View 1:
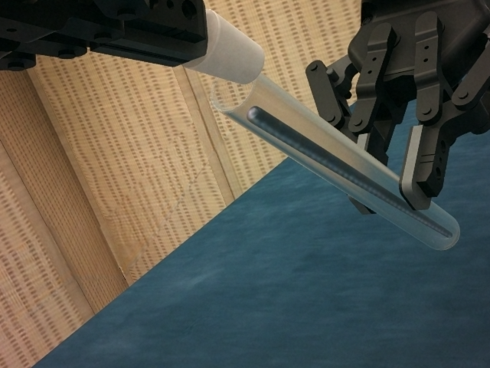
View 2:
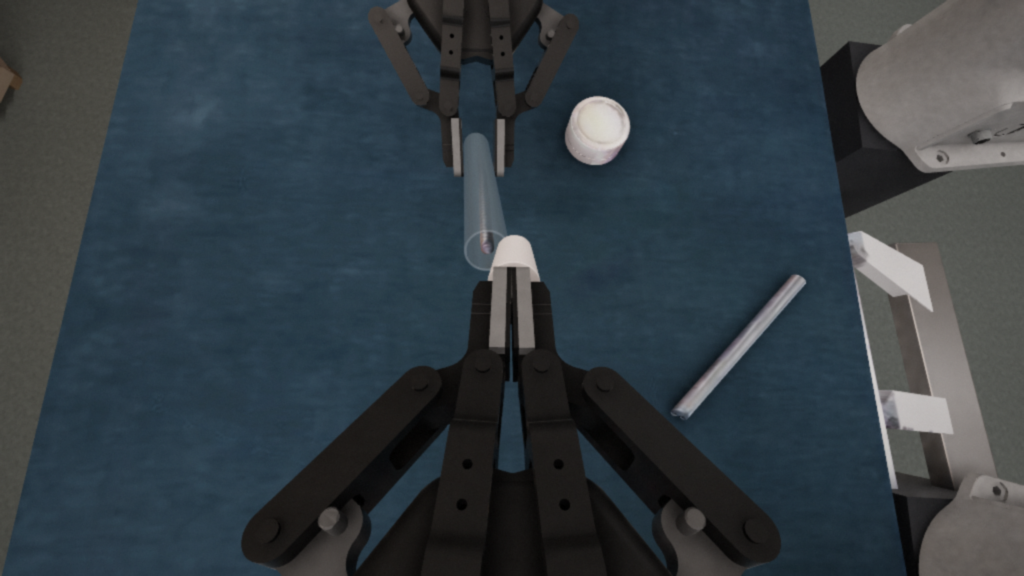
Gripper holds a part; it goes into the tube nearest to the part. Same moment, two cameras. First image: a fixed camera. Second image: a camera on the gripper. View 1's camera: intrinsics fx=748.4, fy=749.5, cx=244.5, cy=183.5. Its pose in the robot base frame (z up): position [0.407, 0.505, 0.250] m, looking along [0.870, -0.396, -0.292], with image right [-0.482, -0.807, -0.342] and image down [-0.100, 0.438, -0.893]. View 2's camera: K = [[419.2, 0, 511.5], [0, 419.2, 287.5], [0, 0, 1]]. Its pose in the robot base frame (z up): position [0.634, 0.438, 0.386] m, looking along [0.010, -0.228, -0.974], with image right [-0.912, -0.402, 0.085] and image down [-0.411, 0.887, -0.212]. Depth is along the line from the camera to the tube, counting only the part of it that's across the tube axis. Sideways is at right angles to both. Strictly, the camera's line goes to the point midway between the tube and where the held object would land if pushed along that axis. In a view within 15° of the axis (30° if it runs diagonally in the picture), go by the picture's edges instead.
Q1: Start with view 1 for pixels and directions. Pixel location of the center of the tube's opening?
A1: [231, 86]
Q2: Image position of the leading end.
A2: [250, 64]
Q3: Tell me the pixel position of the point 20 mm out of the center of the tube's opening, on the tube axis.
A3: [197, 61]
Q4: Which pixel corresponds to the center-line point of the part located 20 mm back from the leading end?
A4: [209, 44]
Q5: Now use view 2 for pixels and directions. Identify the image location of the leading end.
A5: [514, 249]
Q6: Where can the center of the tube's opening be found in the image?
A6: [487, 251]
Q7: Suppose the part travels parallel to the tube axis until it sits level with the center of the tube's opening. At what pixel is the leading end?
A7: [513, 243]
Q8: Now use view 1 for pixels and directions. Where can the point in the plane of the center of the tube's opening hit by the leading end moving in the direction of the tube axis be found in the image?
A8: [258, 71]
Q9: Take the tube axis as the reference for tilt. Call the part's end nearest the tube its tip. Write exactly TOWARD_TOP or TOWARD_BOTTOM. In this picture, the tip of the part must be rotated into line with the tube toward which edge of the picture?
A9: TOWARD_BOTTOM
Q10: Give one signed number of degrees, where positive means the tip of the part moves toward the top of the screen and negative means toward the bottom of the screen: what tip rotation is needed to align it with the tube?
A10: -8
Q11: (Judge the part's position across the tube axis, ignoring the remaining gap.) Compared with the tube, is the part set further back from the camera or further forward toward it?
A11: Further forward
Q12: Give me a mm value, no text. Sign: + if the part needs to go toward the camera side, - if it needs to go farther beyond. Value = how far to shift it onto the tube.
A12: -7.0
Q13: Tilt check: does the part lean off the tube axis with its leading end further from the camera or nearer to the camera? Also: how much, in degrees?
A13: nearer, 2 degrees
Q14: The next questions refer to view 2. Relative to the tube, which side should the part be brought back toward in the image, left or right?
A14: Left
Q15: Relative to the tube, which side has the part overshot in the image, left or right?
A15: Right
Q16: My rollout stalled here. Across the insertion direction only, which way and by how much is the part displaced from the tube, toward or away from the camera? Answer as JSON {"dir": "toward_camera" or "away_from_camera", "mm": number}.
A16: {"dir": "toward_camera", "mm": 1.5}
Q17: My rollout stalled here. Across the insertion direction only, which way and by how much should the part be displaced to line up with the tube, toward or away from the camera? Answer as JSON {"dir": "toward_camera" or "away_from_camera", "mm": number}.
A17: {"dir": "away_from_camera", "mm": 1.5}
